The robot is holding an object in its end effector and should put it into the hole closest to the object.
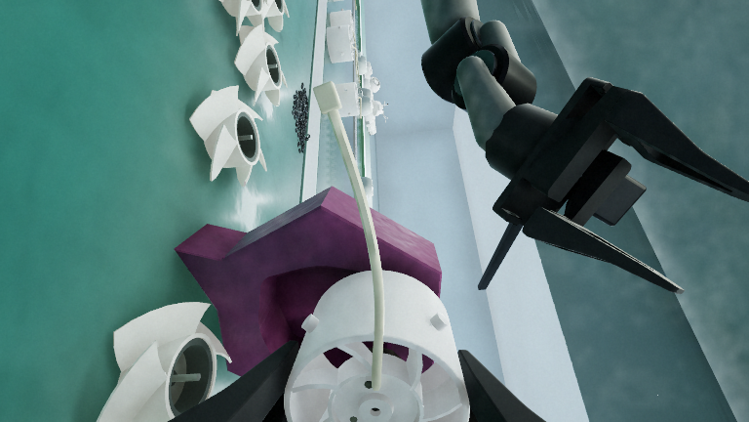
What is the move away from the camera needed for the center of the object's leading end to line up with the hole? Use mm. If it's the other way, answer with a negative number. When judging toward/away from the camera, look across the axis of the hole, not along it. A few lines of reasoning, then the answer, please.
Leading end at [380, 332], hole at [326, 326]
Gap along the axis ≈ 5.4 mm
Pushed straight in, it lands at [380, 322]
Its miss has a component of 11.7 px nearer to the camera
Scale that way ≈ 2.17 px/mm
Offset = 11.7 / 2.17 = 5.4 mm
Answer: 5.4
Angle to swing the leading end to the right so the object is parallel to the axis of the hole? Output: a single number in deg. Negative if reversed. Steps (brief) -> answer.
Leading end at [380, 332]
30 mm back along its center line: [375, 402]
If it were straight, that would be at [377, 405]
The difference has a component of 2.3 px to the left
At about 3.6 px/mm, that's 2.3 / 3.6 = 0.6 mm
Its tail end leans asin(0.6 / 30) = 1° that way, so its leading end points to the right
Answer: -1
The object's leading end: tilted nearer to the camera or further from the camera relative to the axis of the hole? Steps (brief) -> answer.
Leading end at [380, 332]
30 mm back along its center line: [375, 402]
If it were straight, that would be at [377, 405]
The difference has a component of 2.7 px nearer to the camera
At about 2.69 px/mm, that's 2.7 / 2.69 = 1.0 mm
Its tail end leans asin(1.0 / 30) = 2° that way, so its leading end points further from the camera
Answer: further
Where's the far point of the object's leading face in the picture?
[370, 386]
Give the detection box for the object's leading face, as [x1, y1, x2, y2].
[312, 270, 450, 387]
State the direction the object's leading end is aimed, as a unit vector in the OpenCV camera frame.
[0.06, -0.31, 0.95]
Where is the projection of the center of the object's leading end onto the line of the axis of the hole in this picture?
[323, 336]
